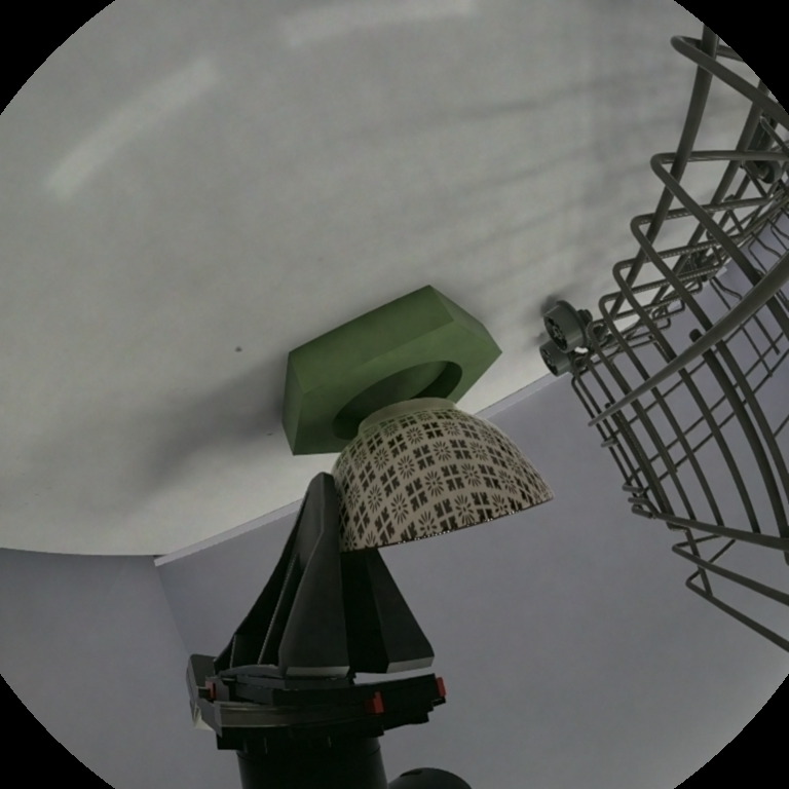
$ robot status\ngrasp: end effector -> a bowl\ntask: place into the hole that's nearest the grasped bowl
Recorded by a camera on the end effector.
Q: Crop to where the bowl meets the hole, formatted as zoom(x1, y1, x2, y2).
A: zoom(240, 300, 530, 590)
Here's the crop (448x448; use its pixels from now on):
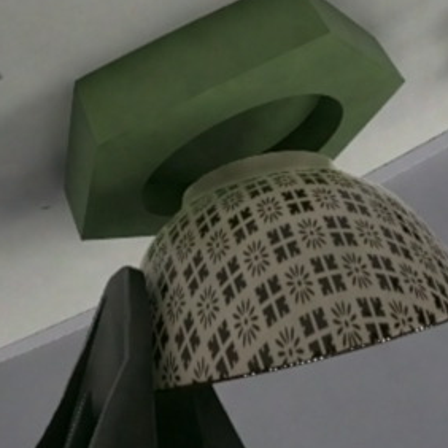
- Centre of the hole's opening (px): [245, 162]
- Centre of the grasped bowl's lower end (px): [259, 185]
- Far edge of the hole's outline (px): [260, 190]
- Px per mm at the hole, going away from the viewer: 1.0
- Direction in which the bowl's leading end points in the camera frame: [-0.21, -0.88, 0.42]
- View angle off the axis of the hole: 70°
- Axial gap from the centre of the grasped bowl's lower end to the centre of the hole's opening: 9.6 mm
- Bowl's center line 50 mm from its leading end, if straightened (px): [325, 317]
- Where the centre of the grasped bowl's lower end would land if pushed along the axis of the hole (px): [247, 161]

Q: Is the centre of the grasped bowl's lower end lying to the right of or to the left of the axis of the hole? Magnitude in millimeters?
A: Right, 0.7 mm

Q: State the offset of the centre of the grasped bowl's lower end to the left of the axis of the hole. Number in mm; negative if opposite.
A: -0.7

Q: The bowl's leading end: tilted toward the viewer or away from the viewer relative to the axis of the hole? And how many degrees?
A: Away, 3°

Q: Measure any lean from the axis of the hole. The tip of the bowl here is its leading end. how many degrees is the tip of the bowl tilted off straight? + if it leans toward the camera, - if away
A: -3°

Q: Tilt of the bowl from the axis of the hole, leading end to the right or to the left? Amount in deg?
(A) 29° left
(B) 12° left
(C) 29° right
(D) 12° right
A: D

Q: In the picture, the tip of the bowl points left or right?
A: right
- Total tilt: 13°
